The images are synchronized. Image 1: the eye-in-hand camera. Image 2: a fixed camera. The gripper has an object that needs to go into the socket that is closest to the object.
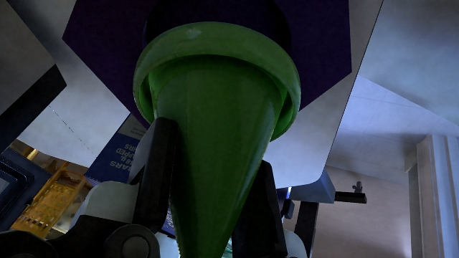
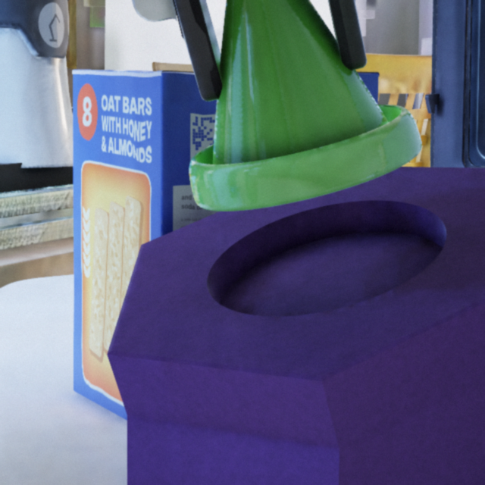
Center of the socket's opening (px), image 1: [218, 57]
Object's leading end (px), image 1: [218, 89]
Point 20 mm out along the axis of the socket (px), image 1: [218, 81]
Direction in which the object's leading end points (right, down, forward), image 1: [0.06, -0.84, 0.55]
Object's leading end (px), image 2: [308, 175]
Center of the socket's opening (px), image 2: [325, 254]
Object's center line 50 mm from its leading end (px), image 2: [268, 13]
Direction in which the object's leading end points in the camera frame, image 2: [0.25, 0.94, 0.22]
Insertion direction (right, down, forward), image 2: [0.24, 0.88, 0.40]
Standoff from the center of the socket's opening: 27 mm
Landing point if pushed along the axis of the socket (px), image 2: [328, 255]
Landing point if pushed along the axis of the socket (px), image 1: [217, 55]

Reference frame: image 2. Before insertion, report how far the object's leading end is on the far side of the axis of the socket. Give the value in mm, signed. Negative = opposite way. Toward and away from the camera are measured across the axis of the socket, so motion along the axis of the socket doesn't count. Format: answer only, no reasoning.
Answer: -1

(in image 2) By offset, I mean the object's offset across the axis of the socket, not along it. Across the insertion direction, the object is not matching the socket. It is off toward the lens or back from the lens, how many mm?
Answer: Toward the lens, 1 mm.

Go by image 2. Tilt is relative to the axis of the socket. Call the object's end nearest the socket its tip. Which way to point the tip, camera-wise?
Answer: Away from the camera.

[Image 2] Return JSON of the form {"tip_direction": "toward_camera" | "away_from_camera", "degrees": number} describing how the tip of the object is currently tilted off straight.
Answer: {"tip_direction": "toward_camera", "degrees": 11}

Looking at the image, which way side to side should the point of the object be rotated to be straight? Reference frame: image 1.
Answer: Left
